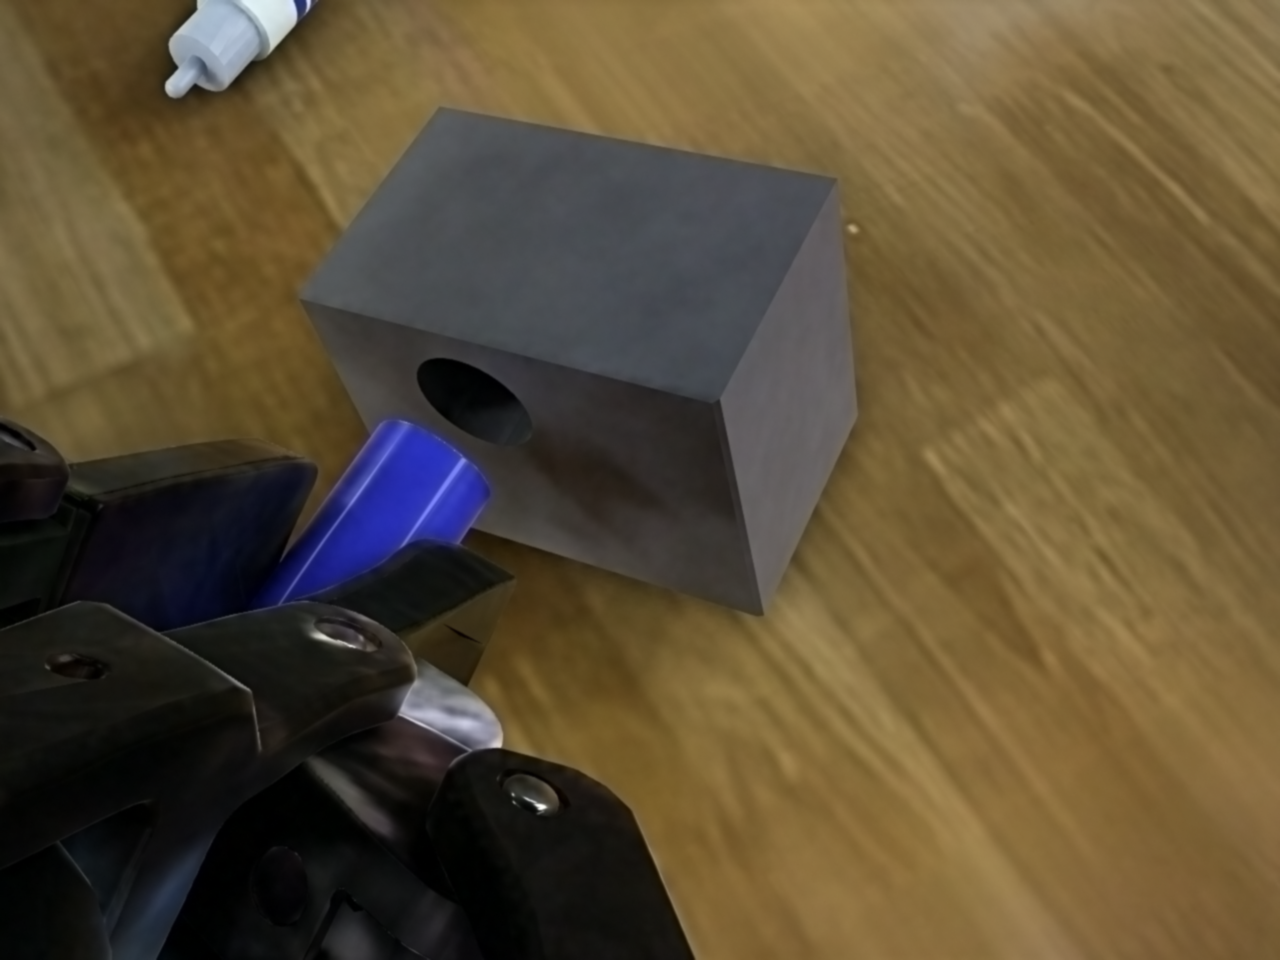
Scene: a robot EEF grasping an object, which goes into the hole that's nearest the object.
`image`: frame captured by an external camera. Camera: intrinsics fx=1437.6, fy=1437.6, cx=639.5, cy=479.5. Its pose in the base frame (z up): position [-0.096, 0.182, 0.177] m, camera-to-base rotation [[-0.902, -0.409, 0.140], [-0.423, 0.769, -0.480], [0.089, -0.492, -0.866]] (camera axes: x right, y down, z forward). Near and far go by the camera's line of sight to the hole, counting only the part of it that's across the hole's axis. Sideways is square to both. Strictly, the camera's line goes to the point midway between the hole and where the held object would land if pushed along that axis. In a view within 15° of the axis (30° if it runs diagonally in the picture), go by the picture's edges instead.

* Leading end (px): (435, 460)
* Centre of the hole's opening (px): (474, 403)
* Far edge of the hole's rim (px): (458, 427)
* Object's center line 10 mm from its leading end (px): (385, 532)
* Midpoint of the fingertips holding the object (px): (341, 579)
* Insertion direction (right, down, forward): [0.42, -0.77, 0.48]
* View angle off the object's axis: 71°
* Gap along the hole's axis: 10.5 mm
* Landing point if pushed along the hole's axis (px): (480, 390)

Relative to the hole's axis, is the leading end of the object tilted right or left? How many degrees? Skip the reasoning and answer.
2° right

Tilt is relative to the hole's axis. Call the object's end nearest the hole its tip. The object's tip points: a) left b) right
b

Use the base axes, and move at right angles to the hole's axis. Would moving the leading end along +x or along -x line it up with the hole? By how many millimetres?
0.9 mm +x

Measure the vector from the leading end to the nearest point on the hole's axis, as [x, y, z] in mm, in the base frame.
[0.9, 0.0, -3.4]

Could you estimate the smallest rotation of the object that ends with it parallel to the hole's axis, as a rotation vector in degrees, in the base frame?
[6, 0, 4]

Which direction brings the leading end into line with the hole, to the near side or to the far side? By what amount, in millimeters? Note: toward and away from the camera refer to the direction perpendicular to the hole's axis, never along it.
3.5 mm to the far side

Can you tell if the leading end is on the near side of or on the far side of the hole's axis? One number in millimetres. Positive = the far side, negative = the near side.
-3.5

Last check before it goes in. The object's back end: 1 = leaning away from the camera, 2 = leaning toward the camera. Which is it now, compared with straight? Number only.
1

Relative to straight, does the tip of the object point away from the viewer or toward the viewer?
toward
